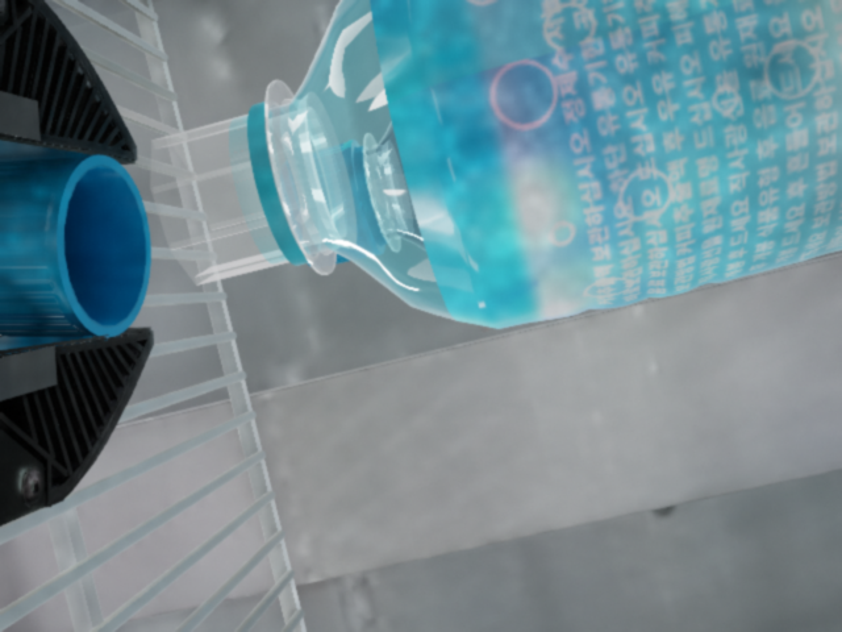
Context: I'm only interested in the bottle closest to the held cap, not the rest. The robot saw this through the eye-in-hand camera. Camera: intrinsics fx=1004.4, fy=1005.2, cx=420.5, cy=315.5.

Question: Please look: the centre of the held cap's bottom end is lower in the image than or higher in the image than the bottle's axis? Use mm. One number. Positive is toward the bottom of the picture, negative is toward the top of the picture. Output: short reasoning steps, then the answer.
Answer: Leading end at (108,246), bottle at (183,210)
Gap along the axis ≈ 16.2 mm
Pushed straight on, it lands at (196,224)
Its miss has a component of 16.3 px toward the bottom of the picture
Scale that way ≈ 6.0 px/mm
Offset = 16.3 / 6.0 = 2.7 mm
Final answer: 2.7
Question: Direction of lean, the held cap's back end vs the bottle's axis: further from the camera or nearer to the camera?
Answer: Further
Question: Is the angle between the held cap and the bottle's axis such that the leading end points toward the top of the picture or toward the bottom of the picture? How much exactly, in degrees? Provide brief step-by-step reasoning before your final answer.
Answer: Leading end at (108,246)
20 mm back along its center line: (5,250)
If it were straight, that would be at (3,274)
The difference has a component of 22.6 px toward the top of the picture
At about 5.75 px/mm, that's 22.6 / 5.75 = 3.9 mm
Its back end leans asin(3.9 / 20) = 11° that way, so its leading end points toward the bottom of the picture
Final answer: Down, 11°
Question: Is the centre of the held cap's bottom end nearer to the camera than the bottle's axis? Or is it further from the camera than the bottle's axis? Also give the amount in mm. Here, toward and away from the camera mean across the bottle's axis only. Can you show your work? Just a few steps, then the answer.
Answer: Leading end at (108,246), bottle at (183,210)
Gap along the axis ≈ 16.2 mm
Pushed straight on, it lands at (196,224)
Its miss has a component of 8.8 px further from the camera
Scale that way ≈ 1.89 px/mm
Offset = 8.8 / 1.89 = 4.7 mm
Final answer: Further, 4.7 mm
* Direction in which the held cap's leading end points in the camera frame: [0.98, -0.02, -0.20]
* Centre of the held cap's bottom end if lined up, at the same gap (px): (93,234)
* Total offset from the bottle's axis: 5.4 mm
